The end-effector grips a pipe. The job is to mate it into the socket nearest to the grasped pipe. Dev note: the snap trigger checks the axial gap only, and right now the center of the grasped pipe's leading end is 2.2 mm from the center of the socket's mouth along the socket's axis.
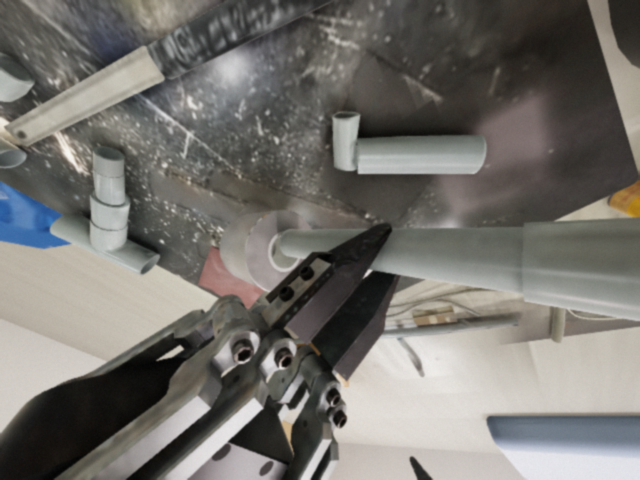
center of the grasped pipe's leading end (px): (289, 242)
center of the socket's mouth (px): (285, 251)
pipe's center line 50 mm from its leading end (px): (336, 246)
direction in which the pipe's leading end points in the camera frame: [-0.68, -0.03, 0.74]
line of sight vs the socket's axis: 34°
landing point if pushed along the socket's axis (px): (288, 242)
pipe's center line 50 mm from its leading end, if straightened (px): (336, 247)

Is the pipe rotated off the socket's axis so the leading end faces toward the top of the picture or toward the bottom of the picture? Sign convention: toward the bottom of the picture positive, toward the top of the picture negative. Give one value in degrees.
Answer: 1

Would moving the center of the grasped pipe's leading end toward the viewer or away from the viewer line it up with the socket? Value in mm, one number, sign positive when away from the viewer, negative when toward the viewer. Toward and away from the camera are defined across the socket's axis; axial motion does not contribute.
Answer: -1.1

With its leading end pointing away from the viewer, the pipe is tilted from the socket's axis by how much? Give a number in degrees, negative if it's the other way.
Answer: 1

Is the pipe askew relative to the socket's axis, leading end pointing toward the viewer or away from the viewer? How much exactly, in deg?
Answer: away, 1°

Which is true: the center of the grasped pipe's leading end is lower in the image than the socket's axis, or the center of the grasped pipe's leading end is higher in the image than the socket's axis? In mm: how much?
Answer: higher, 7.3 mm

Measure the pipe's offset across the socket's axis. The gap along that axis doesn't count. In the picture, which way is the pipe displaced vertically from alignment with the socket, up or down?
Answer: Up
